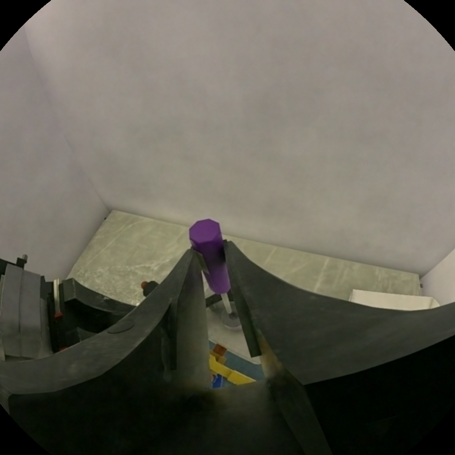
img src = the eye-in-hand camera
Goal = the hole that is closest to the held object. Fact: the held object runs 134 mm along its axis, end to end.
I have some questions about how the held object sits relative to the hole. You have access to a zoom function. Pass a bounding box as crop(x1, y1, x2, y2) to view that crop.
crop(180, 270, 280, 370)
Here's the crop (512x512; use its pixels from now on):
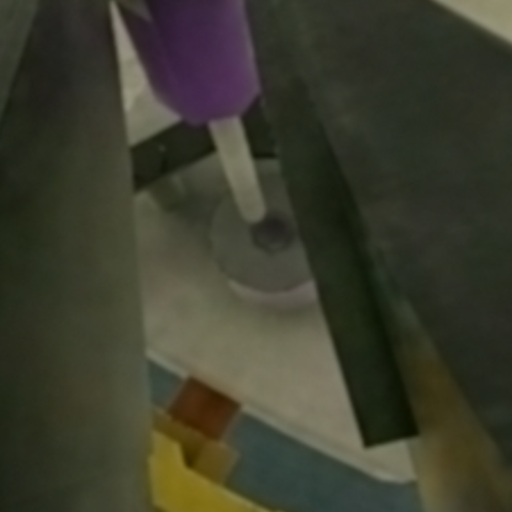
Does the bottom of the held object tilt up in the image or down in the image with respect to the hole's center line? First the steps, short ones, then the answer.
Bottom at (254, 216)
50 mm back along its center line: (225, 125)
If it were straight, that would be at (227, 141)
The difference has a component of 16.5 px up in the image
At about 5.52 px/mm, that's 16.5 / 5.52 = 3.0 mm
Its back end leans asin(3.0 / 50) = 3° that way, so its bottom points down in the image
Answer: Down
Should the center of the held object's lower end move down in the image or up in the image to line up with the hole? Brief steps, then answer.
Bottom at (254, 216), hole at (272, 231)
Gap along the axis ≈ 8.4 mm
Pushed straight in, it lands at (258, 225)
Its miss has a component of 6.3 px up in the image
Scale that way ≈ 4.31 px/mm
Offset = 6.3 / 4.31 = 1.5 mm
Answer: Down
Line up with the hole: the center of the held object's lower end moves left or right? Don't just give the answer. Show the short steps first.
Bottom at (254, 216), hole at (272, 231)
Gap along the axis ≈ 8.4 mm
Pushed straight in, it lands at (258, 225)
Its miss has a component of 14.2 px left
Scale that way ≈ 4.58 px/mm
Offset = 14.2 / 4.58 = 3.1 mm
Answer: Right
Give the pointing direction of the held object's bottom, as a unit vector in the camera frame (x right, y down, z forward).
[0.11, 0.67, 0.73]
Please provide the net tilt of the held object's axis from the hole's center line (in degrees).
3 degrees
